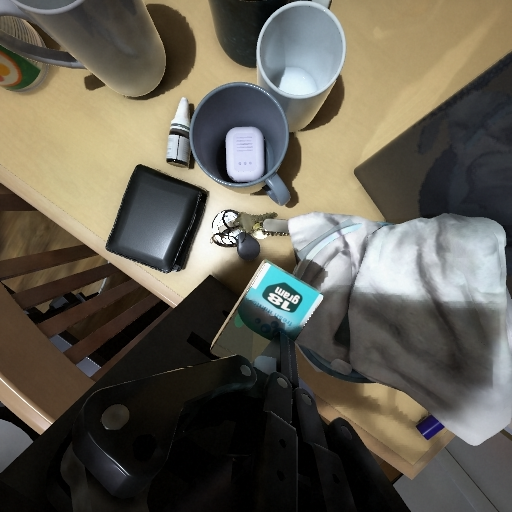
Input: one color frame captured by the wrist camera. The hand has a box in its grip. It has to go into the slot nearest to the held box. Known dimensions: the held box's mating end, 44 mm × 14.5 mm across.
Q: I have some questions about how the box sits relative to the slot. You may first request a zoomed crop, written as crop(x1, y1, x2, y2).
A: crop(120, 210, 380, 470)
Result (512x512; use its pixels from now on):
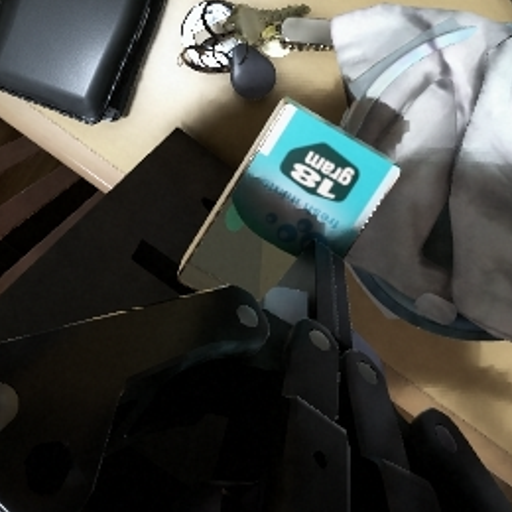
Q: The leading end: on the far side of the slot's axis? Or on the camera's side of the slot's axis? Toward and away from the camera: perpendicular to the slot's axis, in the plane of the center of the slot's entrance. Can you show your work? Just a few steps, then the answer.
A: Leading end at [232, 300], slot at [186, 284]
Gap along the axis ≈ 10.4 mm
Pushed straight in, it lands at [214, 322]
Its miss has a component of 8.0 px towards the camera
Scale that way ≈ 1.58 px/mm
Offset = 8.0 / 1.58 = 5.1 mm
Answer: Camera's side
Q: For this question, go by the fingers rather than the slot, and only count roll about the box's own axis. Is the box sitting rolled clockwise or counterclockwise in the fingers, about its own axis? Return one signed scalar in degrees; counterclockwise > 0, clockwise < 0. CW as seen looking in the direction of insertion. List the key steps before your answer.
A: Across its leading end, its midline runs from [178, 268] to [287, 330]
Square in the fingers, that would run from [177, 269] to [287, 330]
So it's rolled about 1° clockwise
Answer: -1
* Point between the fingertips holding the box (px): [308, 269]
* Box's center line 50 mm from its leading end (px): [309, 177]
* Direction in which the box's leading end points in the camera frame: [-0.51, 0.85, 0.10]
